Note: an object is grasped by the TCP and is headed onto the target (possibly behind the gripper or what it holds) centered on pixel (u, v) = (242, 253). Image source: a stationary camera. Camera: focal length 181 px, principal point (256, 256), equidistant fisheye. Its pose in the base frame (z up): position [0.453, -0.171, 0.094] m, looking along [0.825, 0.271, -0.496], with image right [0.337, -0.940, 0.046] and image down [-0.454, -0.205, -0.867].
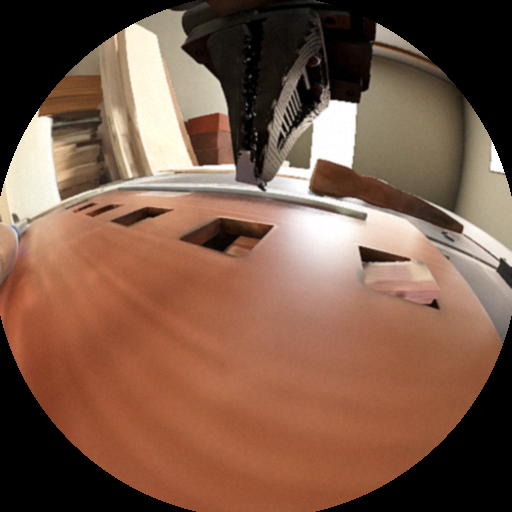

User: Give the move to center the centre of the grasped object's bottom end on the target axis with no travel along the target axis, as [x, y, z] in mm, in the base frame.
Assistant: [-7.6, 0.5, 0.0]
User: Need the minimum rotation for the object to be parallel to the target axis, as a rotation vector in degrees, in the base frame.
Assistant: [-1, -12, 0]
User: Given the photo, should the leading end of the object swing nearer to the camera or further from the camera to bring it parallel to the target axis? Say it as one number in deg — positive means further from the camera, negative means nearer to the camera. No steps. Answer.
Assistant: 10
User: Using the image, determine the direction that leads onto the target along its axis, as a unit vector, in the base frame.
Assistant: [0.00, 0.00, -1.00]
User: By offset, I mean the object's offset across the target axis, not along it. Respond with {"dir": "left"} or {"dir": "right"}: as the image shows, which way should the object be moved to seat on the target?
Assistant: {"dir": "left"}
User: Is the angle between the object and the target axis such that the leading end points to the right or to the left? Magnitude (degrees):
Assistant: Left, 5 degrees
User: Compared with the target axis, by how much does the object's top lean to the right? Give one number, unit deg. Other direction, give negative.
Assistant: 5
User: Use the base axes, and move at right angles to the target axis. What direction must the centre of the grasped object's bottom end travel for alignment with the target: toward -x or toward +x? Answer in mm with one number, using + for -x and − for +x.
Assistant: 7.6
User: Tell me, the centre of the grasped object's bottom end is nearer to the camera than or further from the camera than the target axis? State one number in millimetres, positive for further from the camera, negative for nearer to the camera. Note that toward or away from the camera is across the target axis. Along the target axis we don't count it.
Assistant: 6.9
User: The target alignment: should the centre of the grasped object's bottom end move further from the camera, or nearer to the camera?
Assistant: Nearer
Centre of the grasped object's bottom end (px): (251, 184)
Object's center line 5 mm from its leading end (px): (253, 173)
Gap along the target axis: 29.9 mm
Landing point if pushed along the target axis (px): (249, 247)
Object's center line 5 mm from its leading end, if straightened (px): (252, 172)
